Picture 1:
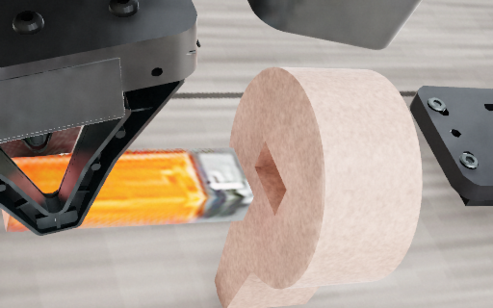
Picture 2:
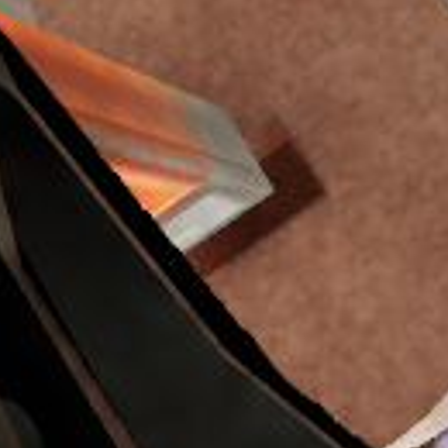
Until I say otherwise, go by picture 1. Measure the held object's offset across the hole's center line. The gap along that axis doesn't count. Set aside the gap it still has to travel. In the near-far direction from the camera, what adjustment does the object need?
Move it farther from the camera.
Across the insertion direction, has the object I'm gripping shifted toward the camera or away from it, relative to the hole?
It has shifted toward the camera.
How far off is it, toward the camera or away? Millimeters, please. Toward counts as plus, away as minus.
+1.4 mm
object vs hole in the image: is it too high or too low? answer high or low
low
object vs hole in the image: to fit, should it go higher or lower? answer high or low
high
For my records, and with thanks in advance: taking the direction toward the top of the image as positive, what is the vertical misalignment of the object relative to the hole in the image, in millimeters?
-1.6 mm
